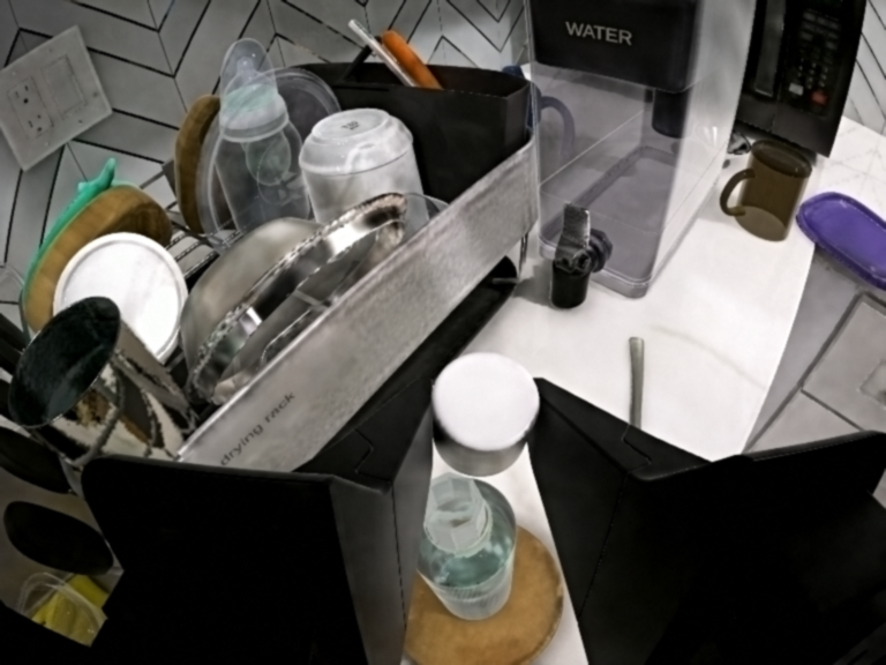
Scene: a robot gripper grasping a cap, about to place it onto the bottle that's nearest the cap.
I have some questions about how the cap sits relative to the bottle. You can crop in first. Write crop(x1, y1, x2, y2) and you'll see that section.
crop(330, 300, 600, 570)
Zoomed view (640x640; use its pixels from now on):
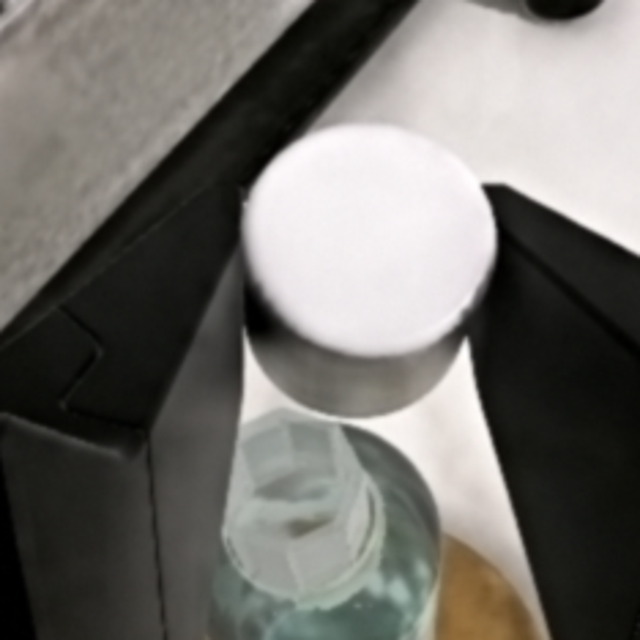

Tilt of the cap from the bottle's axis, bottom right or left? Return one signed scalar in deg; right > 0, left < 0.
-4

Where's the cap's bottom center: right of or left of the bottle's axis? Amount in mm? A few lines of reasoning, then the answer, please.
Bottom at (355, 312), bottle at (284, 478)
Gap along the axis ≈ 16.1 mm
Pushed straight on, it lands at (361, 379)
Its miss has a component of 93.4 px right
Scale that way ≈ 8.8 px/mm
Offset = 93.4 / 8.8 = 10.6 mm
So: 10.6 mm right

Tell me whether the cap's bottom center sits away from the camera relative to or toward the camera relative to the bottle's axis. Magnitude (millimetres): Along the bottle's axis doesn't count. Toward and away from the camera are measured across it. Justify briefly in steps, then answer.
Bottom at (355, 312), bottle at (284, 478)
Gap along the axis ≈ 16.1 mm
Pushed straight on, it lands at (361, 379)
Its miss has a component of 84.7 px away from the camera
Scale that way ≈ 7.94 px/mm
Offset = 84.7 / 7.94 = 10.7 mm
So: 10.7 mm away

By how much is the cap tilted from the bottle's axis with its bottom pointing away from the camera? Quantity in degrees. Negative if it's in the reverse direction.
11
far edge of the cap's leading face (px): (336, 213)
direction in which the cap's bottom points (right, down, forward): [0.01, 0.53, 0.85]
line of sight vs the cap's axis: 20 degrees
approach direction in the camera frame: [0.11, 0.66, 0.74]
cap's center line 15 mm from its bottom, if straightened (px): (347, 233)
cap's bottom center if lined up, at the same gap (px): (268, 423)
